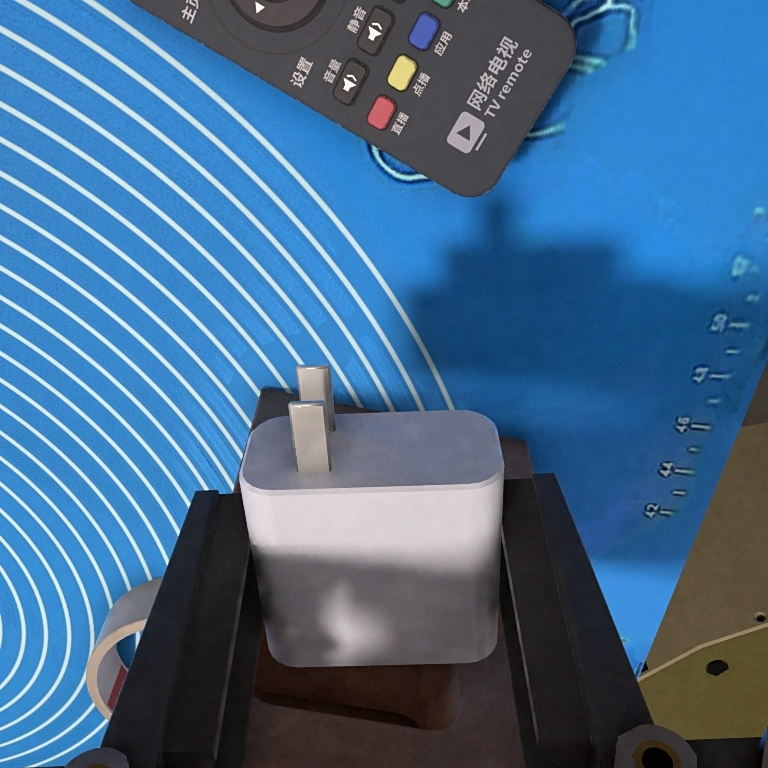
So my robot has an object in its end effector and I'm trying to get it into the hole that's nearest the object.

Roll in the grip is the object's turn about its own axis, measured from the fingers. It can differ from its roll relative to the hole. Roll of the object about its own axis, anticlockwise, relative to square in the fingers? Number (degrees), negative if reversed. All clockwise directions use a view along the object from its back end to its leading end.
-0.7
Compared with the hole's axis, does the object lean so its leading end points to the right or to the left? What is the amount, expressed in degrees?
15.3° right
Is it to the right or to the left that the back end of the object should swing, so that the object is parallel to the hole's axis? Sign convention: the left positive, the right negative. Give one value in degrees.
-15.3
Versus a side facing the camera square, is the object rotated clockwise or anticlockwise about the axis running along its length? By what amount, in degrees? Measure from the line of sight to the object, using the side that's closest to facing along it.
3.3° clockwise
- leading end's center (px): (382, 618)
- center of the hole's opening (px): (354, 667)
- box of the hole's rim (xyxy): [237, 605, 462, 735]
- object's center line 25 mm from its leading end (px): (376, 530)
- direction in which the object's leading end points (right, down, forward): [0.05, 0.86, 0.52]
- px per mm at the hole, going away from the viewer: 3.6
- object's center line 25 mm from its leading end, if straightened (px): (410, 533)
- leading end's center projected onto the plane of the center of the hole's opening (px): (366, 669)
